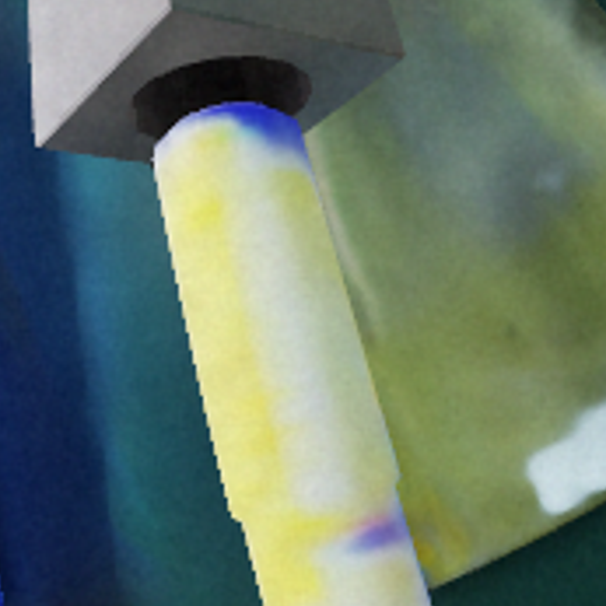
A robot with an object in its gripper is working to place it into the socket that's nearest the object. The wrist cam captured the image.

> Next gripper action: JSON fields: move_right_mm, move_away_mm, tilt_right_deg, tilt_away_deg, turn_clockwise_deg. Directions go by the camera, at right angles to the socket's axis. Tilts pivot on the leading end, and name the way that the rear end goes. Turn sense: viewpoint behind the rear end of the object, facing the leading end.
{"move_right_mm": 0.2, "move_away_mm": -0.5, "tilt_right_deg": -3, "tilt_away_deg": -1, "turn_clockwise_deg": 0}

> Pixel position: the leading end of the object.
(223, 126)

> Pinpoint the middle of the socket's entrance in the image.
(220, 104)

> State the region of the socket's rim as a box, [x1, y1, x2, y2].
[126, 56, 312, 144]

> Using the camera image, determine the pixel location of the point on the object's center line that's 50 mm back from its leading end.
(310, 474)

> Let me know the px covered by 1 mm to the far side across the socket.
3.2

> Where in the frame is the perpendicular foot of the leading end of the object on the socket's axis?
(224, 125)

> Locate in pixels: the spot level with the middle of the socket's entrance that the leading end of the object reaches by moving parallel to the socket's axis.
(219, 105)

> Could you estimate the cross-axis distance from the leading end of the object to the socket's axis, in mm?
0.5 mm
